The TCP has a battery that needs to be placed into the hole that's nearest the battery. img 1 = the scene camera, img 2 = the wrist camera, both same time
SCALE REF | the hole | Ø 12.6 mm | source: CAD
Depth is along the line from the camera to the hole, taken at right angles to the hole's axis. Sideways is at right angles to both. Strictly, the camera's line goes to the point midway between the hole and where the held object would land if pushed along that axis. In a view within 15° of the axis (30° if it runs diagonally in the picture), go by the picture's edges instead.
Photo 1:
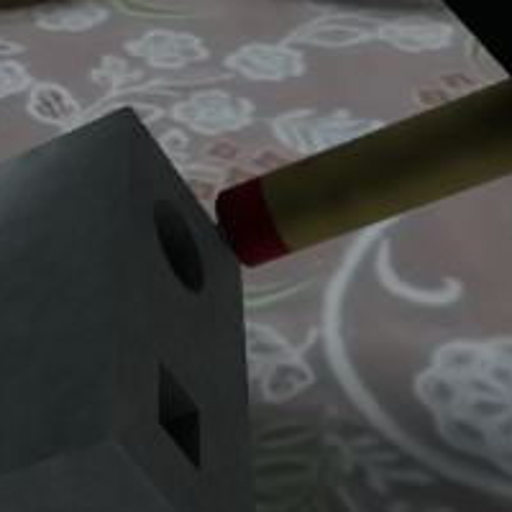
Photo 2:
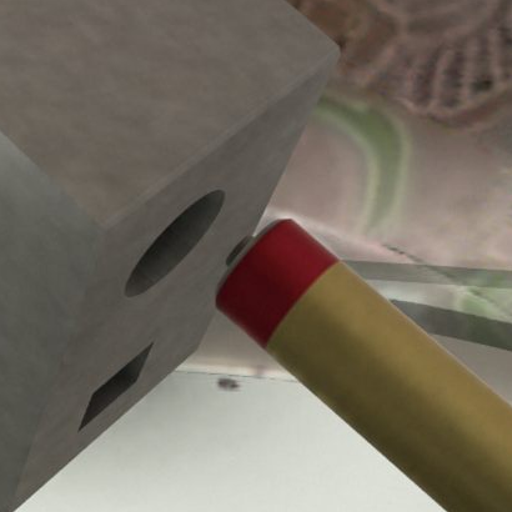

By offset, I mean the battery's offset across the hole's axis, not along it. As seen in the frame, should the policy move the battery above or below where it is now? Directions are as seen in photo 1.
Above
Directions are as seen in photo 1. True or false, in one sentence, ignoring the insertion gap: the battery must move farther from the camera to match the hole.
False, it must not move farther from the camera.
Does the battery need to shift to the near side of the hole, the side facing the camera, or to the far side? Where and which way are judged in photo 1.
near
